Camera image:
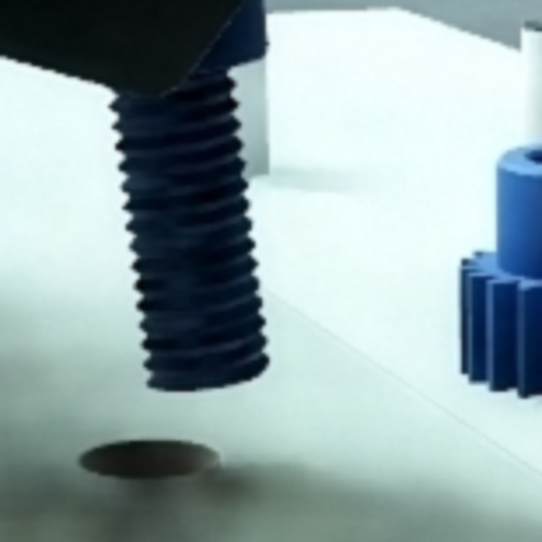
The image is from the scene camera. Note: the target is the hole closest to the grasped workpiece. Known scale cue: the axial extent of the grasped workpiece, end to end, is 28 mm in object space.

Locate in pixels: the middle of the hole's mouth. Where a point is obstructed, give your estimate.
(149, 457)
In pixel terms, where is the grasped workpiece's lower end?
(208, 375)
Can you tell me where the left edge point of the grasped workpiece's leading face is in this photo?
(145, 383)
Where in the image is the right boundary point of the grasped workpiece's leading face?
(271, 368)
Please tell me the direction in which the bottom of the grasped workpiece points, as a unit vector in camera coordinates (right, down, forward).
[0.07, 0.96, 0.28]
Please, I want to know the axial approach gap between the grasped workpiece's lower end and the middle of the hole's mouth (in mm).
6.1 mm
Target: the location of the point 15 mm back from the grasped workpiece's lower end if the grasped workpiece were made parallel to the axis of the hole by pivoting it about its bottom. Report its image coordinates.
(202, 147)
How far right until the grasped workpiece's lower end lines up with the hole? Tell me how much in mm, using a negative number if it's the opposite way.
-4.0
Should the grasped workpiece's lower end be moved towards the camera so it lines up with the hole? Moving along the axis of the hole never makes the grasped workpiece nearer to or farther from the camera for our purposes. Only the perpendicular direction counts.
no
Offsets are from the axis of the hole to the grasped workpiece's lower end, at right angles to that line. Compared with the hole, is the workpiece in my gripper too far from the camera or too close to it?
It's too close to the camera.
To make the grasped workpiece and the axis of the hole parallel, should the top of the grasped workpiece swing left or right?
right
